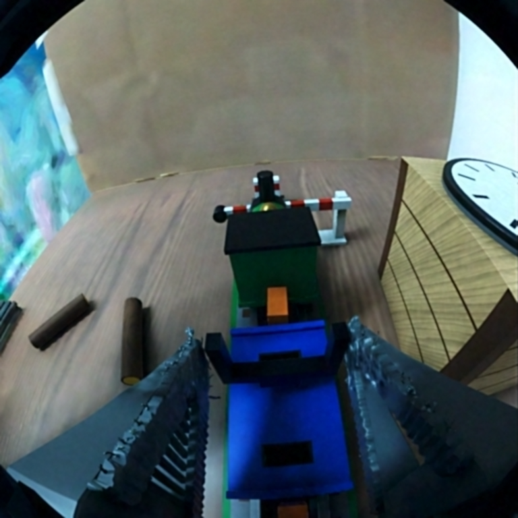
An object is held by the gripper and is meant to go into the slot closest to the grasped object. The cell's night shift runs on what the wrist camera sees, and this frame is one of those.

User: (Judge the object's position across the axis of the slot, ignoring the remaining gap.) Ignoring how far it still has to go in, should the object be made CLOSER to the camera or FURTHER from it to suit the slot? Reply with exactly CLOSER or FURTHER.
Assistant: FURTHER
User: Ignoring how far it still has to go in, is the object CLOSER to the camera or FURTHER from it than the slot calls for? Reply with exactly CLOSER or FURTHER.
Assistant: CLOSER
